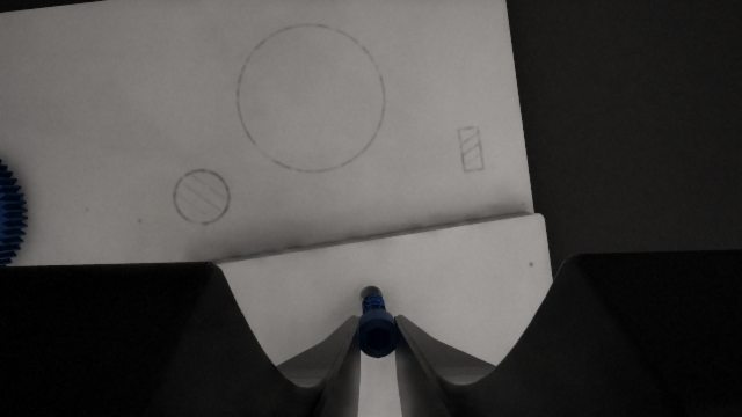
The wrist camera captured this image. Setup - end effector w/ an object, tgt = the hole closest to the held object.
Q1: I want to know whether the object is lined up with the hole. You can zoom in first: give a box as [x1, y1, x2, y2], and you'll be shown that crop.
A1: [280, 250, 400, 370]
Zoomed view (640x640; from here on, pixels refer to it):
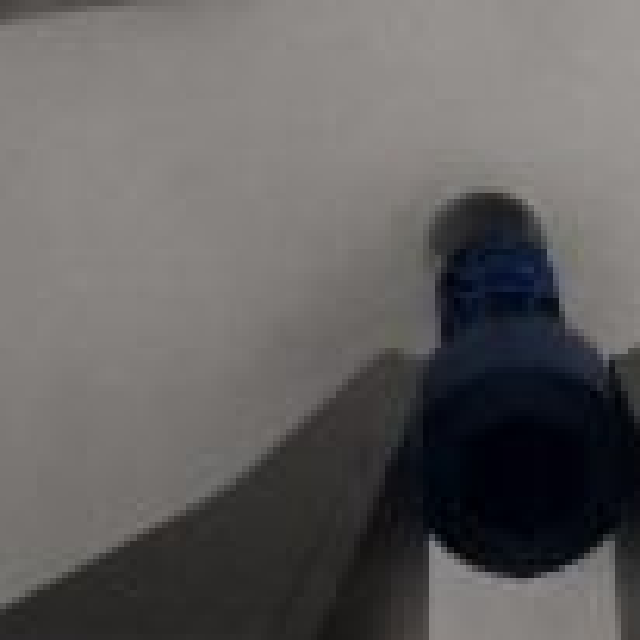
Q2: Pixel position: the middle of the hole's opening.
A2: [484, 252]
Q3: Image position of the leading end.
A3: [496, 287]
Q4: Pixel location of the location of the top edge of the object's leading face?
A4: [496, 229]
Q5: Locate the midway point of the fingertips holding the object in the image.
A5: [507, 404]
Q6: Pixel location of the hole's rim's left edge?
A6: [424, 253]
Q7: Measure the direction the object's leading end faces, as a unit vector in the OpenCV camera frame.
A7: [-0.05, -0.14, 0.99]
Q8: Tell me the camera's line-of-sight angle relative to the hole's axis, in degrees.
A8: 14
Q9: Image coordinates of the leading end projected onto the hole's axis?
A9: [499, 303]
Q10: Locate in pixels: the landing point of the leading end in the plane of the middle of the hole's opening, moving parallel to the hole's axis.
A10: [482, 237]
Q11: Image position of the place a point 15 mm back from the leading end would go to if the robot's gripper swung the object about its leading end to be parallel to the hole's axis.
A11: [514, 350]
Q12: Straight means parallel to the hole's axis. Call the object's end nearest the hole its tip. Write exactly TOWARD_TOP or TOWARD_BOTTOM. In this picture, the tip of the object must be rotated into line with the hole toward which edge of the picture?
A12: TOWARD_BOTTOM
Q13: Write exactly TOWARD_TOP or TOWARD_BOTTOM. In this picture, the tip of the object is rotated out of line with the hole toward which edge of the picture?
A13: TOWARD_TOP
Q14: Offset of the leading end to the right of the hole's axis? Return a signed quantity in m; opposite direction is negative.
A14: 0.000
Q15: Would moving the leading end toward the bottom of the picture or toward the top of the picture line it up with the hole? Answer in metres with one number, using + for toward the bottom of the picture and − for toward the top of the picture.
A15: +0.001
